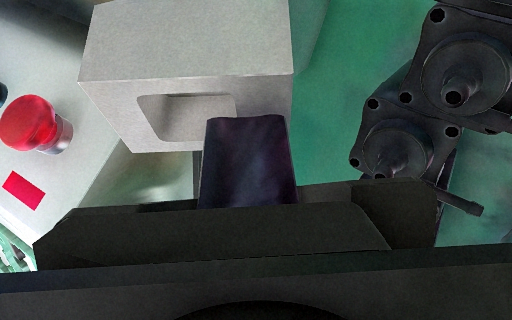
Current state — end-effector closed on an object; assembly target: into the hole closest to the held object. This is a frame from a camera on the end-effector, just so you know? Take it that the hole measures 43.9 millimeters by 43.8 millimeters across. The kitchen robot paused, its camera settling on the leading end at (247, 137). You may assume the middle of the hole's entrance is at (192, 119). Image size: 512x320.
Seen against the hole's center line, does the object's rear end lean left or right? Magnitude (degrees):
1 degree right

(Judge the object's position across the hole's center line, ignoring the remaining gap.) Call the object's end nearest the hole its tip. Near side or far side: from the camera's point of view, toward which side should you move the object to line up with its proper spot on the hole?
Near side

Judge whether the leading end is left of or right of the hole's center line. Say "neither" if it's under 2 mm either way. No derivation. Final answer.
right

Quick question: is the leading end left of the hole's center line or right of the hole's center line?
right

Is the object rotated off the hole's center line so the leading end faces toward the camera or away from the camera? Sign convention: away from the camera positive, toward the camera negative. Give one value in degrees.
+5

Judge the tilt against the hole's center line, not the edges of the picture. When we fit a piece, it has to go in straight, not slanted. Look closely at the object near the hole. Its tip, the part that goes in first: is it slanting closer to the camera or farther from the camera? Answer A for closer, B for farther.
B

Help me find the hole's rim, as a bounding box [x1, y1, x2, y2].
[132, 90, 241, 142]

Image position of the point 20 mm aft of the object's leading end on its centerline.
(248, 172)

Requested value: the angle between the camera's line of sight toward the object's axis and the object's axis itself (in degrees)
56

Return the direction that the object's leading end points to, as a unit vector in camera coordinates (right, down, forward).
[-0.04, -0.86, 0.50]

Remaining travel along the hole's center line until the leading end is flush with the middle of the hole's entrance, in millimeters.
6.2 mm

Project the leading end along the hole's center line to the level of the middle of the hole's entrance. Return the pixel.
(247, 126)

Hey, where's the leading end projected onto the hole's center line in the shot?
(191, 130)

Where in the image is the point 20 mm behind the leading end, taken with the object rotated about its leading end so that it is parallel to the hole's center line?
(247, 174)

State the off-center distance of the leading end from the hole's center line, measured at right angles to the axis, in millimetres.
27.7
